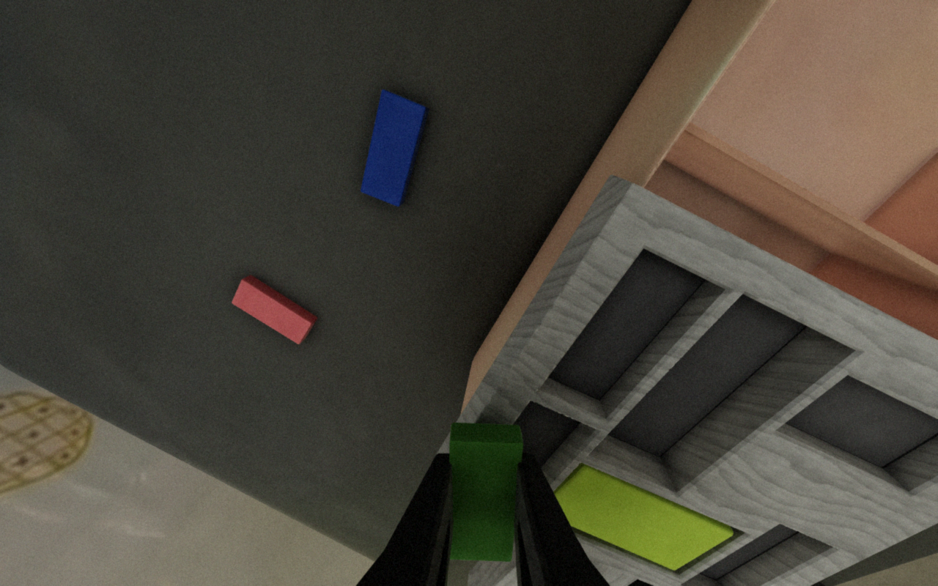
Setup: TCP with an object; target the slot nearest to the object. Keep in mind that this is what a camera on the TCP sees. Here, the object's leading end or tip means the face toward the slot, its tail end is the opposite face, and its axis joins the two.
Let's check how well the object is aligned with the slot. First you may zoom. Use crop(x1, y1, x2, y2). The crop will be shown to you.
crop(350, 286, 650, 586)
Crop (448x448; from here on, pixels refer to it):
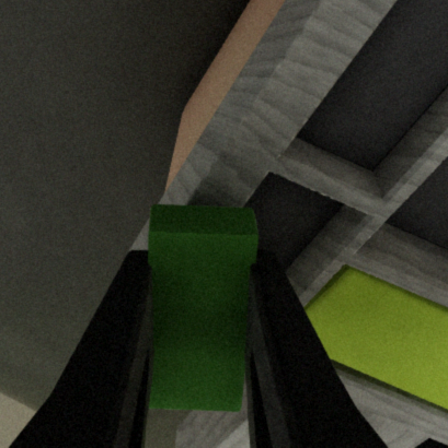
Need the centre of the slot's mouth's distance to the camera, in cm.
11.8 cm
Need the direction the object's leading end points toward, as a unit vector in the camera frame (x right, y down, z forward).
[0.01, -0.30, 0.95]
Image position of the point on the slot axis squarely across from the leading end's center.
(263, 300)
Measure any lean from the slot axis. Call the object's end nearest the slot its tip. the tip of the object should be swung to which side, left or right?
right
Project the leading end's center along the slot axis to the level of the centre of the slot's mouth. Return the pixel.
(199, 260)
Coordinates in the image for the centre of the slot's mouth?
(261, 265)
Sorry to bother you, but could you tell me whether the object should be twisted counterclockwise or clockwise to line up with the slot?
Clockwise
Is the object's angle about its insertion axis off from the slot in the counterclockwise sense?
Yes.
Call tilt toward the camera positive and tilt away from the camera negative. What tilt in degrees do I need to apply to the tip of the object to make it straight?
+8°
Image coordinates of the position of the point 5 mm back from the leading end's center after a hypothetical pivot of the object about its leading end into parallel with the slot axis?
(195, 319)
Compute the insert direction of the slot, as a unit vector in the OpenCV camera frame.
[0.11, -0.43, 0.90]
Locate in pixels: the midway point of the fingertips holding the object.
(200, 270)
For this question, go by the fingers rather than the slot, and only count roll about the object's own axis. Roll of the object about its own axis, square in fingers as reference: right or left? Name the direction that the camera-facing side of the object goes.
right
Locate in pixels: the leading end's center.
(197, 294)
